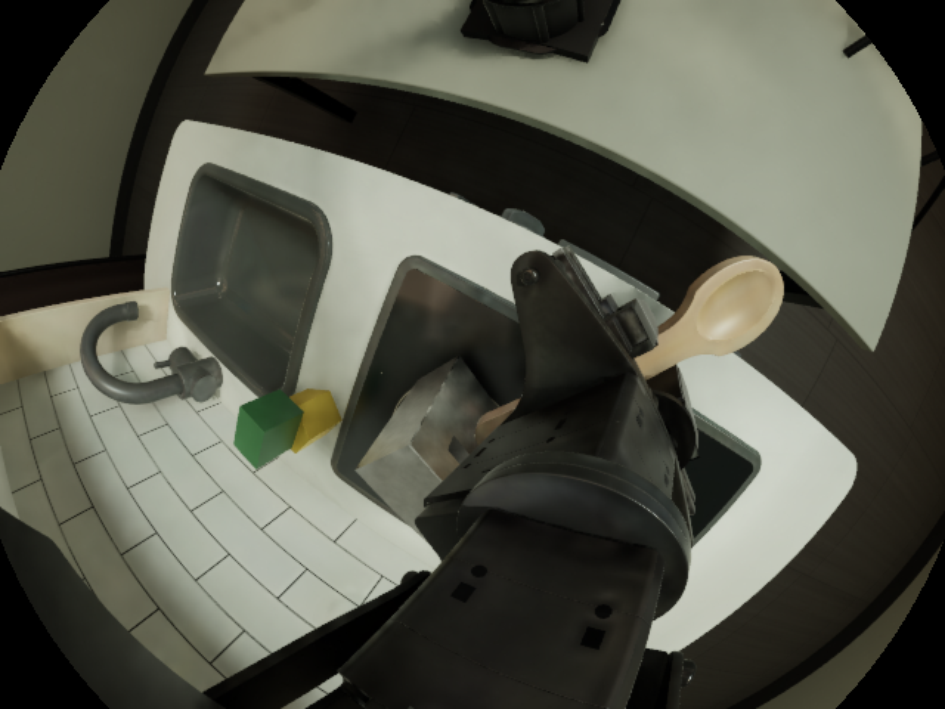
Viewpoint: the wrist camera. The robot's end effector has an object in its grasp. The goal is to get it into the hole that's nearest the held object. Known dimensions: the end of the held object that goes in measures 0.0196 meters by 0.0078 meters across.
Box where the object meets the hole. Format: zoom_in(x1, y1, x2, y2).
zoom_in(370, 400, 520, 550)
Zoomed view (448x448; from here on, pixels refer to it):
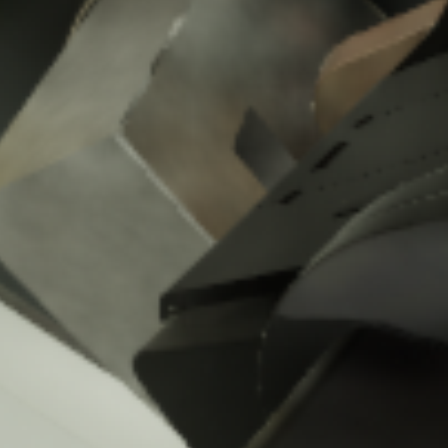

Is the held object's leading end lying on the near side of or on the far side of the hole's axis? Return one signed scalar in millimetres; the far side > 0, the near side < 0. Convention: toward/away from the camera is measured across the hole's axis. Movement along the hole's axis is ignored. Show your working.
Leading end at (328, 122), hole at (286, 181)
Gap along the axis ≈ 4.9 mm
Pushed straight in, it lands at (302, 133)
Its miss has a component of 34.1 px to the far side
Scale that way ≈ 3.22 px/mm
Offset = 34.1 / 3.22 = 10.6 mm
So: 10.6

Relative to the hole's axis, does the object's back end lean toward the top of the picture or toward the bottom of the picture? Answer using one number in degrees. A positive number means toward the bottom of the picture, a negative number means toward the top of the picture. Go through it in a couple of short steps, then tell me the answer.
Leading end at (328, 122)
10 mm back along its center line: (382, 97)
If it were straight, that would be at (382, 96)
The difference has a component of 0.2 px toward the bottom of the picture
At about 6.65 px/mm, that's 0.2 / 6.65 = 0.0 mm
Its back end leans asin(0.0 / 10) = 0° that way
So: 0
